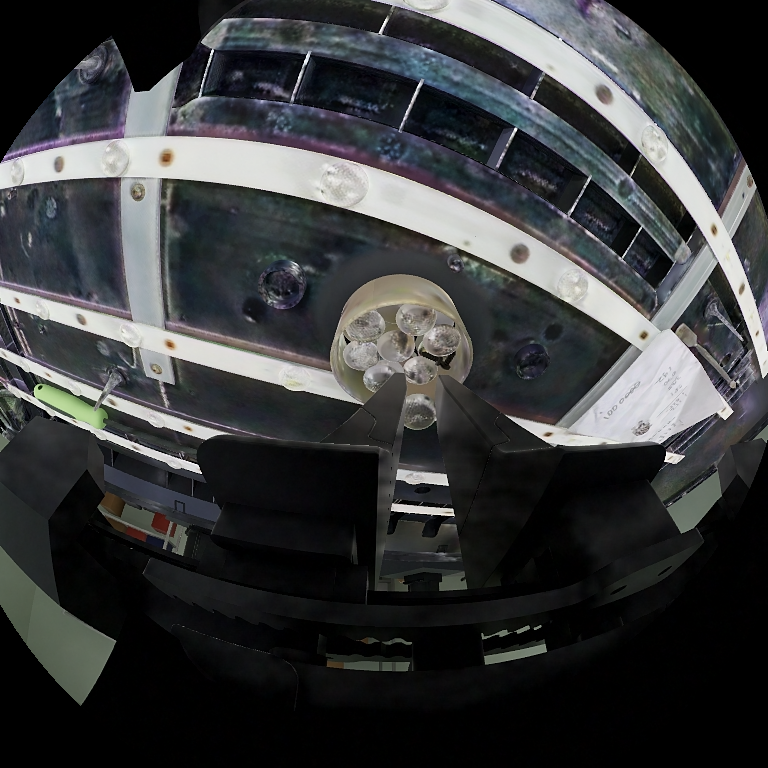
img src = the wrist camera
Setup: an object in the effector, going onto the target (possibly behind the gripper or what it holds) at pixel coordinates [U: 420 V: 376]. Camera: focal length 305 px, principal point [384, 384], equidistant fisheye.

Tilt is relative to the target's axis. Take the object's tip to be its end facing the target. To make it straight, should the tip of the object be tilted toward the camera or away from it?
The tip should be tilted 20° toward the camera.
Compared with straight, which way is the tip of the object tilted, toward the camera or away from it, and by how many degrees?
Away from the camera, 20°
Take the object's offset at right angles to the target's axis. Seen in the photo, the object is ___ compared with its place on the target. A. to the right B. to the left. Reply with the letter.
B
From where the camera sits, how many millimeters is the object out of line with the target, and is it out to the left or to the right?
3.0 mm, to the left
